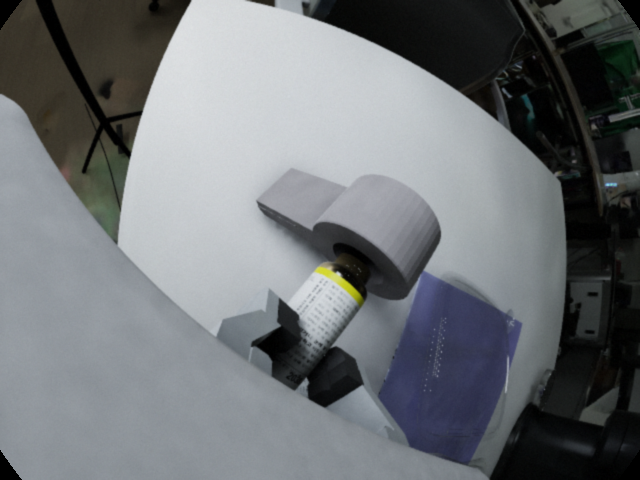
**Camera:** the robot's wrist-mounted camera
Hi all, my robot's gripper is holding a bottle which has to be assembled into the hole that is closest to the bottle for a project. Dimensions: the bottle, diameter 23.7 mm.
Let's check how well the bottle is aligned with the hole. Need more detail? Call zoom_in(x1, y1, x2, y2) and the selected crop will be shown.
zoom_in(230, 220, 420, 410)
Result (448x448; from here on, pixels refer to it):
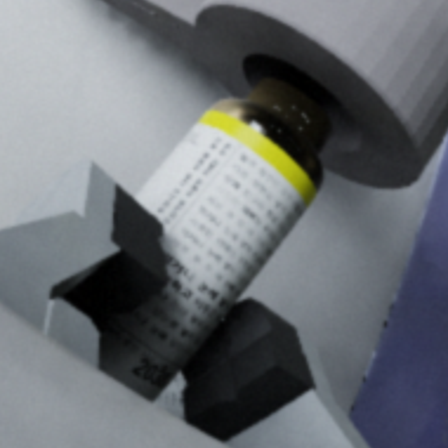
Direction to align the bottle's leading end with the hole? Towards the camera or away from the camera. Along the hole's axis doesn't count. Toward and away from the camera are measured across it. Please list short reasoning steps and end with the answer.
Leading end at (296, 108), hole at (300, 104)
Gap along the axis ≈ 3.0 mm
Pushed straight in, it lands at (305, 96)
Its miss has a component of 10.3 px towards the camera
Scale that way ≈ 2.0 px/mm
Offset = 10.3 / 2.0 = 5.2 mm
So: Away
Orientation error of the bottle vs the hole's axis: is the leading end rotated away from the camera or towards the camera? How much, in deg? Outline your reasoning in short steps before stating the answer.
If it were straight, the bottle would be seen about 70° from end-on
It's seen about 70° from end-on
Its tail end leans 70 - 70 = 0°
So: 0°
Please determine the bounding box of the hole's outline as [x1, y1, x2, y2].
[242, 53, 361, 151]
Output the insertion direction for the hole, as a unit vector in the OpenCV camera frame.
[0.62, -0.71, 0.34]
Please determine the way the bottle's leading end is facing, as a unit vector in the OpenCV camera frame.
[0.62, -0.72, 0.33]
